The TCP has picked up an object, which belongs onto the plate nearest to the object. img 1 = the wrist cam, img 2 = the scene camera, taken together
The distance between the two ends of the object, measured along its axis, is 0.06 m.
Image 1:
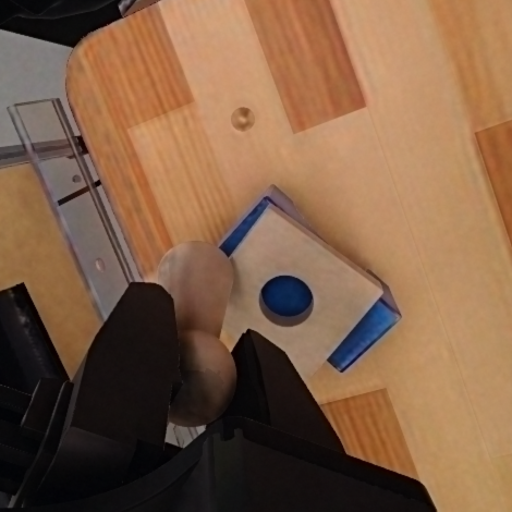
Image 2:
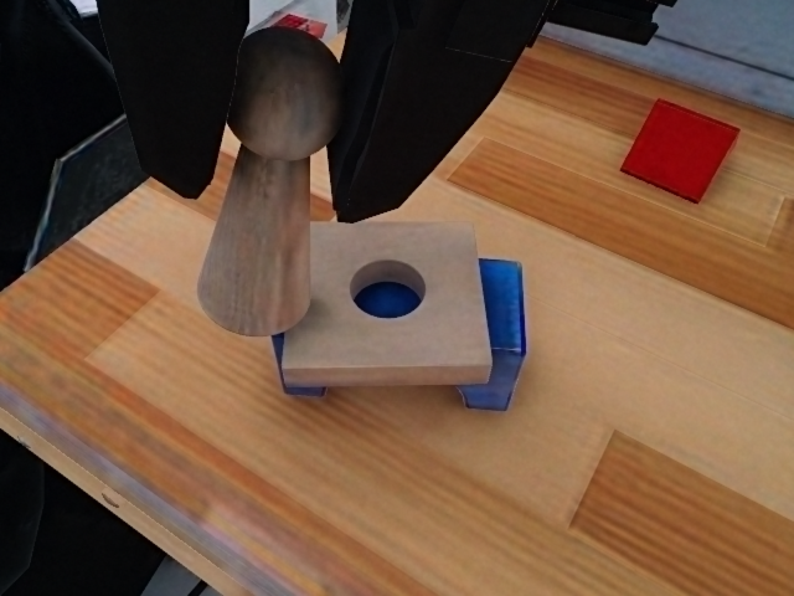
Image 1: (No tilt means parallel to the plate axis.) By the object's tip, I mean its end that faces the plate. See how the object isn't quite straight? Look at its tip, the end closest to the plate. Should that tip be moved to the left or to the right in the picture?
Right

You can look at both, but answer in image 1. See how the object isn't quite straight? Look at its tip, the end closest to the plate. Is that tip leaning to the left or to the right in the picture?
Left

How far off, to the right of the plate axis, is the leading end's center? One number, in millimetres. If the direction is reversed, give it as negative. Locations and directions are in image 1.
-29.4

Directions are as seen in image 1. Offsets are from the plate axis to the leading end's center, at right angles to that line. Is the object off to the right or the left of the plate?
It's off to the left.

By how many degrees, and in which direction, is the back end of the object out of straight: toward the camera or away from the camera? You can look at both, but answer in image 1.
3.3°, away from the camera

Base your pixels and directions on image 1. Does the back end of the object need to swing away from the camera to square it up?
No

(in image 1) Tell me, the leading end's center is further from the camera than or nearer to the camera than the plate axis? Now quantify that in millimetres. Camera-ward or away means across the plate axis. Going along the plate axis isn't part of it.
0.1 mm nearer

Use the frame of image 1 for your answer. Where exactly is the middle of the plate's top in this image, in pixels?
(285, 300)

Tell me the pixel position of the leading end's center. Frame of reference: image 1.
(195, 275)

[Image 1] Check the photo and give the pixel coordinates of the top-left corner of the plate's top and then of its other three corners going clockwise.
(267, 206), (386, 292), (301, 390), (191, 308)

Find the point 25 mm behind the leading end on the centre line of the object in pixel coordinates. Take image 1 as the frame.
(193, 316)

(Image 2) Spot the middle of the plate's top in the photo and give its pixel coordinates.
(386, 286)

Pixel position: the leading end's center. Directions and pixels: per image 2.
(254, 292)

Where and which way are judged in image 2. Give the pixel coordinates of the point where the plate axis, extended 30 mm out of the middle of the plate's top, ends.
(387, 190)

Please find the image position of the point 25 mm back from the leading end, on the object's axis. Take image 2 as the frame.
(267, 209)

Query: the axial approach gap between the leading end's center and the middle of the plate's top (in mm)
8.0

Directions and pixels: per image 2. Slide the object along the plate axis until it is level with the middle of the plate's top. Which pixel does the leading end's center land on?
(260, 315)

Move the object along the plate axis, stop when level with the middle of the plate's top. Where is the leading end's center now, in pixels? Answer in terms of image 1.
(200, 267)
